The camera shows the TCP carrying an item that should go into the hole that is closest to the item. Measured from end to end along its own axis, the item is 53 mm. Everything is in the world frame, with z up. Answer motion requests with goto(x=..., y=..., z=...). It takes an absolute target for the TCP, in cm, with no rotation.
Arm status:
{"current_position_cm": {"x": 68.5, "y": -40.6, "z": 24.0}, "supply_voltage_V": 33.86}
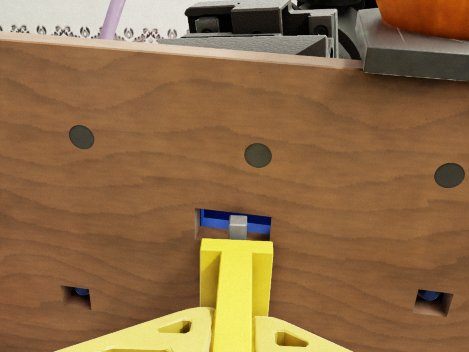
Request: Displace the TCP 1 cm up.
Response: goto(x=68.5, y=-40.6, z=25.0)
